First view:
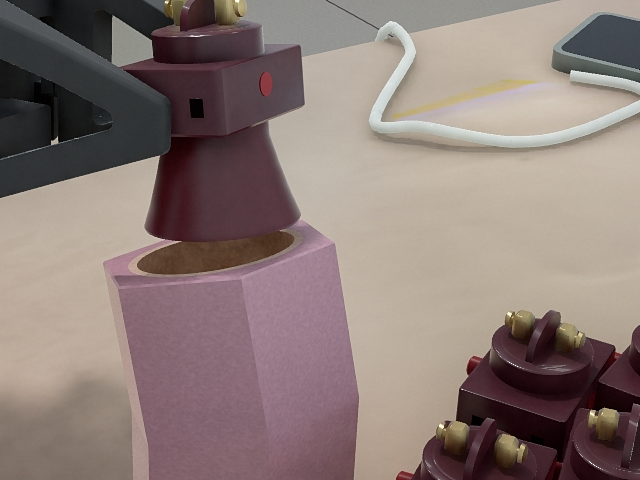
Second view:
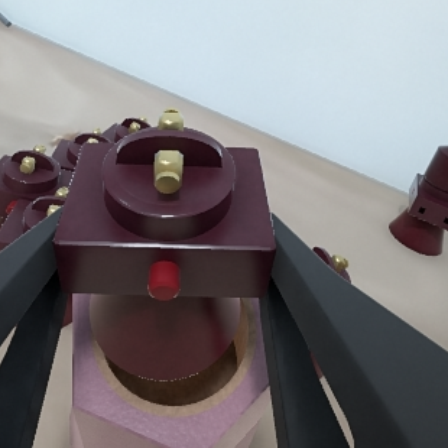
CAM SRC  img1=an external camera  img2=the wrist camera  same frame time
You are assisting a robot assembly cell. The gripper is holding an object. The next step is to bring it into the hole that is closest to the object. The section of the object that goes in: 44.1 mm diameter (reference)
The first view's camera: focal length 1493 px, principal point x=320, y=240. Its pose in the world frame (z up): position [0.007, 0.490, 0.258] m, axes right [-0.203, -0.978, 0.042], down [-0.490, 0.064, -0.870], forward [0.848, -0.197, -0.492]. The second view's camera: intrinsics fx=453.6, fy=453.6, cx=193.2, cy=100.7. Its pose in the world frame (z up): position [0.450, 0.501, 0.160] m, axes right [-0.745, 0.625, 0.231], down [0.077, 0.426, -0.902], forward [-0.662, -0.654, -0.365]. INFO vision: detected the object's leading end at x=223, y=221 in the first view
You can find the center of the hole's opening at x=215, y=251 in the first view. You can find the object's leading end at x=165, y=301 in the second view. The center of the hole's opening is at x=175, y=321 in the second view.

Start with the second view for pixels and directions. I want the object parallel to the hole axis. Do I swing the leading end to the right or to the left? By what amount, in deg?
1° left

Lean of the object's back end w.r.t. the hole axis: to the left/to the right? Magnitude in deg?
1° left

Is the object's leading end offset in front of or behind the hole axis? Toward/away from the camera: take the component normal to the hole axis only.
Behind

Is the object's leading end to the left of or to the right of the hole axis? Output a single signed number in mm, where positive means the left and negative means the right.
3

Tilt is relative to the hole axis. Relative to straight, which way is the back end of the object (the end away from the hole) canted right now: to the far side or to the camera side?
Far side

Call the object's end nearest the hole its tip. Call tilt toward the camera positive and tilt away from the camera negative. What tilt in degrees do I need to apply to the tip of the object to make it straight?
-5°
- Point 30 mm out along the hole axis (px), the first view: x=197, y=147
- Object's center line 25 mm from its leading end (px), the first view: x=215, y=134
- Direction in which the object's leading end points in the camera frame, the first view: [0.07, 0.97, 0.25]
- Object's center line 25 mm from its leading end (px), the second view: x=167, y=247
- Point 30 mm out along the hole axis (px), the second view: x=180, y=268
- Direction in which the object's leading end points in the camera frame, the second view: [-0.05, 0.82, 0.57]
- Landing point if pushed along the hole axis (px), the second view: x=164, y=313
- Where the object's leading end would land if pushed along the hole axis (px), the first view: x=227, y=247
